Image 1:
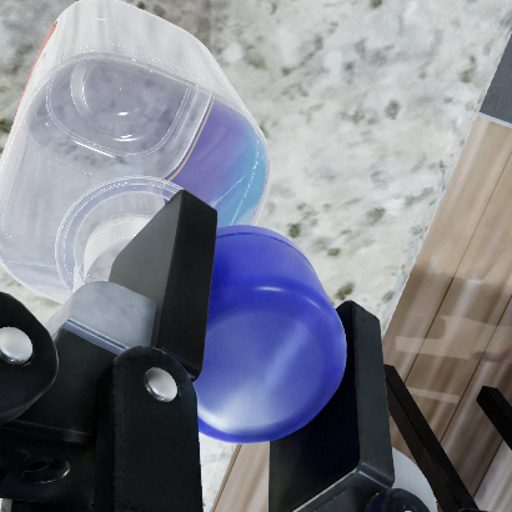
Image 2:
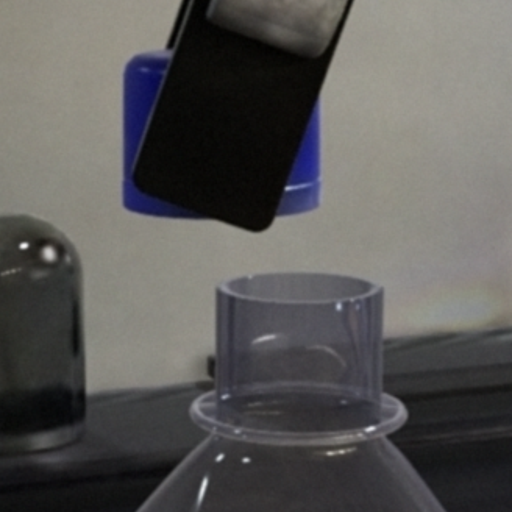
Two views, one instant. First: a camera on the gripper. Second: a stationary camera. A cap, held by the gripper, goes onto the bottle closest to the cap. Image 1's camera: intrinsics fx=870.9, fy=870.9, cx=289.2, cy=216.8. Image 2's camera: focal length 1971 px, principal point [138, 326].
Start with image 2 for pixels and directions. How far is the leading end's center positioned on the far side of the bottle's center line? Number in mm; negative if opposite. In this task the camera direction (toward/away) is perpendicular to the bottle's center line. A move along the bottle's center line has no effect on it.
11
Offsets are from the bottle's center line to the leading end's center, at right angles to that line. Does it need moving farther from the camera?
No.
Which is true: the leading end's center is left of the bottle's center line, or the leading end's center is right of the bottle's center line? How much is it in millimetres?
12 mm left
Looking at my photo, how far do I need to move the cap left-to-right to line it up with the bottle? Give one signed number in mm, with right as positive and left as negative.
+12 mm
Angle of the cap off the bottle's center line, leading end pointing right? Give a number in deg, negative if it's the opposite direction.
0.4
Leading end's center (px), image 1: [235, 303]
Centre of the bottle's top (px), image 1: [142, 291]
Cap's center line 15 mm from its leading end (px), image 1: [249, 344]
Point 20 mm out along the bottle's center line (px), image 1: [147, 343]
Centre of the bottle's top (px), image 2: [299, 287]
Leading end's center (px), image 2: [221, 205]
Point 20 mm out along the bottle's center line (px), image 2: [300, 154]
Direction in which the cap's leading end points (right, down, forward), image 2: [0.01, 0.98, 0.20]
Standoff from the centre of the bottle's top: 11 mm
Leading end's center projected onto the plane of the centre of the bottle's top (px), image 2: [221, 273]
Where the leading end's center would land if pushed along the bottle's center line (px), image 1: [227, 278]
